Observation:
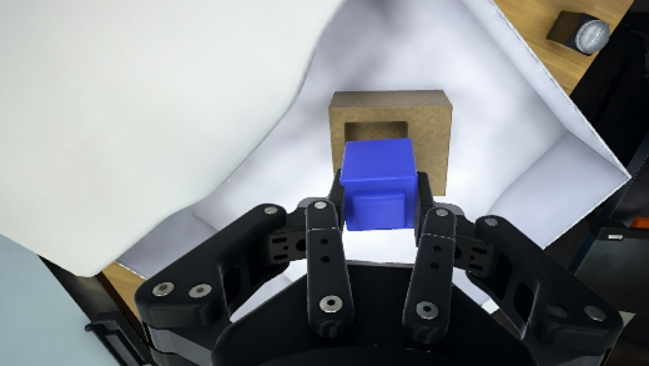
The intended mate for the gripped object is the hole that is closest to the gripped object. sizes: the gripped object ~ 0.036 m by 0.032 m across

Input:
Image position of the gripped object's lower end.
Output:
(380, 163)

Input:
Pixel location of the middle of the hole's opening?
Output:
(376, 148)

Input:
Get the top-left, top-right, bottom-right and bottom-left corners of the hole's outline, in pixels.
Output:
(343, 122), (408, 121), (407, 172), (346, 173)

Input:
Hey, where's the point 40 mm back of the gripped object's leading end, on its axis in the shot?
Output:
(380, 207)

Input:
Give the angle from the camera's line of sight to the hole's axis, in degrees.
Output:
23°

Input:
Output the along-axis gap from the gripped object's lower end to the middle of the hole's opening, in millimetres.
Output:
12 mm

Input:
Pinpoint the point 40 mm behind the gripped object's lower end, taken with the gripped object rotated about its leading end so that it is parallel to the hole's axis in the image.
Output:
(380, 200)

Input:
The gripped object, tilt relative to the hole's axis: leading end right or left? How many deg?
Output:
0°

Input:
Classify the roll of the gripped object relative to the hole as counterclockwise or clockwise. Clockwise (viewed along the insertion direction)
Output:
counterclockwise

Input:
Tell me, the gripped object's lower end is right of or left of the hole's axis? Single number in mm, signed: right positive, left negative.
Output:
+2

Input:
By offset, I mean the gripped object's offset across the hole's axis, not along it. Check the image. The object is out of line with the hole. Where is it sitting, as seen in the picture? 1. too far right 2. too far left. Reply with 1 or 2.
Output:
1

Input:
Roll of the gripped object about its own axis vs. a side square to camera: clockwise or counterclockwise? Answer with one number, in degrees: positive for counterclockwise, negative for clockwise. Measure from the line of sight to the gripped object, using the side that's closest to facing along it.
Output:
+3

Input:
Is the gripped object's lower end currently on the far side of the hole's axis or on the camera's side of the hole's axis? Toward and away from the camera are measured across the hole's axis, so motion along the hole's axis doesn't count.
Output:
far side

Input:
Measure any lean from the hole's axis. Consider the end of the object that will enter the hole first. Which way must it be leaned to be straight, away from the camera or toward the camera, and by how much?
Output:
Away from the camera, 6°

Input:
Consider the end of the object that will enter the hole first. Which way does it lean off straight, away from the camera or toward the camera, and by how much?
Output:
Toward the camera, 6°

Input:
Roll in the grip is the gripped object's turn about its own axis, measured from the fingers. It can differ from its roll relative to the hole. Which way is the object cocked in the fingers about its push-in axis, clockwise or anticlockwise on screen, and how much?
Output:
anticlockwise, 7°
